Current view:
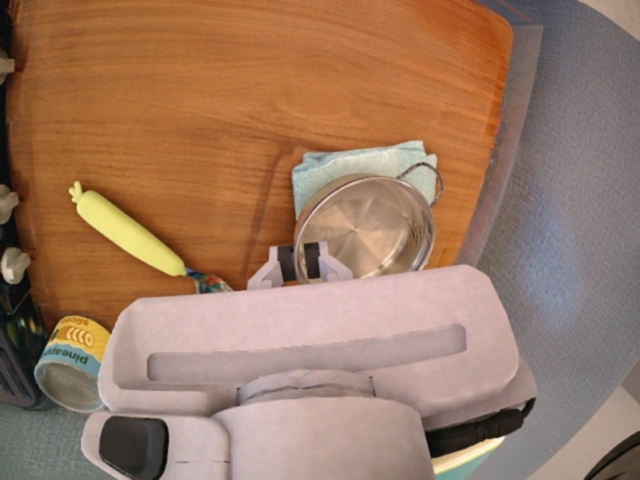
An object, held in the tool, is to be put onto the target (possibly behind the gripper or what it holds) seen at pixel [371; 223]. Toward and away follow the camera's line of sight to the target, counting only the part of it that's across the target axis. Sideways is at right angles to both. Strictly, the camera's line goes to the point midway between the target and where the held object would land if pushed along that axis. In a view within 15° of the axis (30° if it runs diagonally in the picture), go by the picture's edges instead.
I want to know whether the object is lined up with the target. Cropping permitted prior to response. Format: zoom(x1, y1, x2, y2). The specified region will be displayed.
zoom(190, 40, 500, 350)
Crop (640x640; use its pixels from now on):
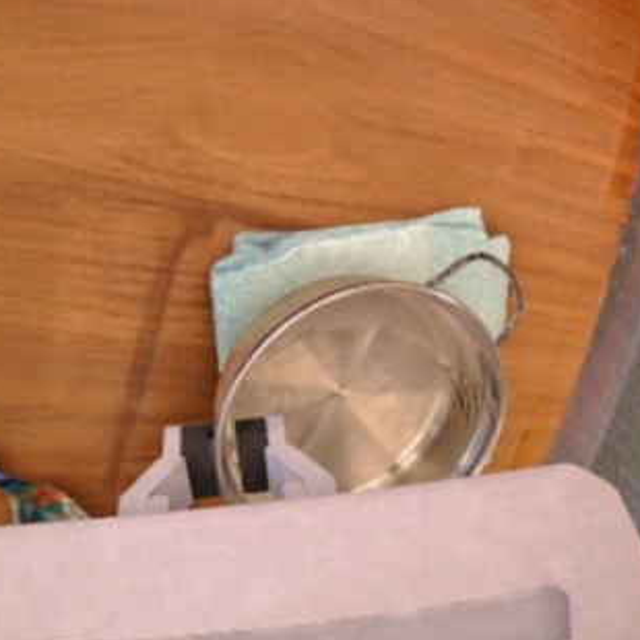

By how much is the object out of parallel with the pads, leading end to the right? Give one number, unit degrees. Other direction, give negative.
-11
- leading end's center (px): x=338, y=393
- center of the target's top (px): x=374, y=379
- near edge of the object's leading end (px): x=260, y=313
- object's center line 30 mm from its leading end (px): x=371, y=435
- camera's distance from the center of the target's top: 24.0 cm
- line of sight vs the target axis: 34 degrees
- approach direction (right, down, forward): [-0.26, -0.44, 0.86]
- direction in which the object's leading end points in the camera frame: [-0.25, -0.46, 0.85]
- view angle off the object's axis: 33 degrees
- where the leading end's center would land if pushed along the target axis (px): x=333, y=387
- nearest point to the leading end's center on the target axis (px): x=380, y=384
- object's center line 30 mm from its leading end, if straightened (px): x=371, y=433
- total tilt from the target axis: 1 degree
